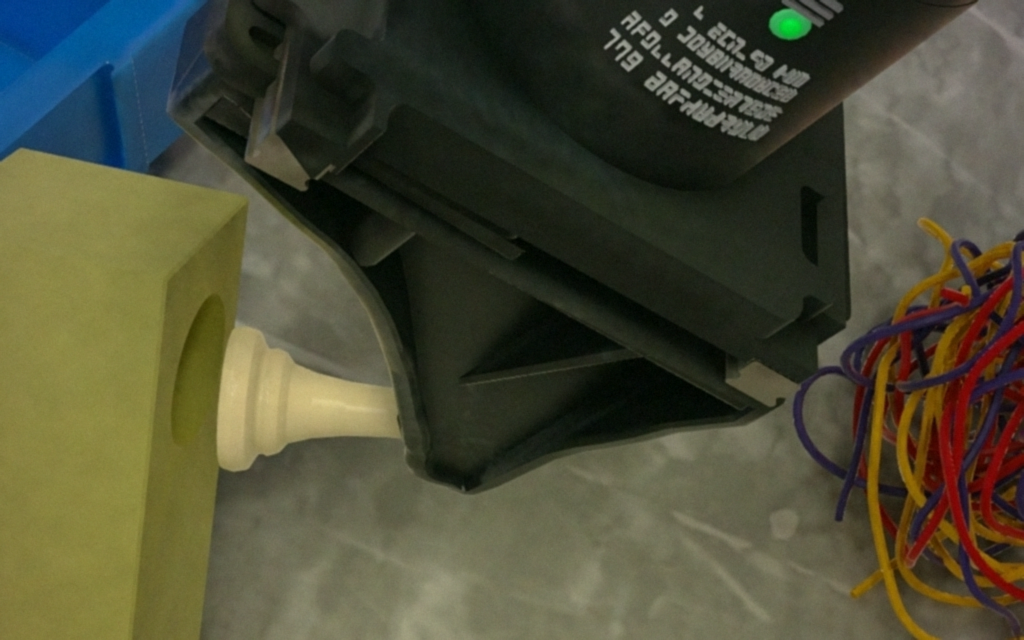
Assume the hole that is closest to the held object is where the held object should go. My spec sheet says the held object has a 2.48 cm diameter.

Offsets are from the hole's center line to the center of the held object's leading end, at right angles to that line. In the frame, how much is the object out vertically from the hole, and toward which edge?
3.3 mm, toward the bottom edge

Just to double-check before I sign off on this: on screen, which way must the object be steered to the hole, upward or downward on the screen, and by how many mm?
Upward, 3.3 mm

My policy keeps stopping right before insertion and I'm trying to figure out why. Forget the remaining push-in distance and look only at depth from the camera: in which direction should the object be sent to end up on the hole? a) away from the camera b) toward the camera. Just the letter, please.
a

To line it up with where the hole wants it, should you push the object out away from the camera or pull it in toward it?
Push out

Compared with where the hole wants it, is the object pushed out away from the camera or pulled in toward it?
Pulled in

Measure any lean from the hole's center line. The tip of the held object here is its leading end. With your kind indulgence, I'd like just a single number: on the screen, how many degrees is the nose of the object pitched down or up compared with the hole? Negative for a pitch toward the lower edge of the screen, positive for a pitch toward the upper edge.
-8°

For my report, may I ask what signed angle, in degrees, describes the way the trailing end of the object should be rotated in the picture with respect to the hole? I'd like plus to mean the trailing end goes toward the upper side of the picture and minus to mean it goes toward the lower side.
-8°

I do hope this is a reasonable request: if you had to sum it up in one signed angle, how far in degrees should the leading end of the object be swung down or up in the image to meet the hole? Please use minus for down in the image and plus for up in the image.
+8°

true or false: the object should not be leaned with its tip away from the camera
false
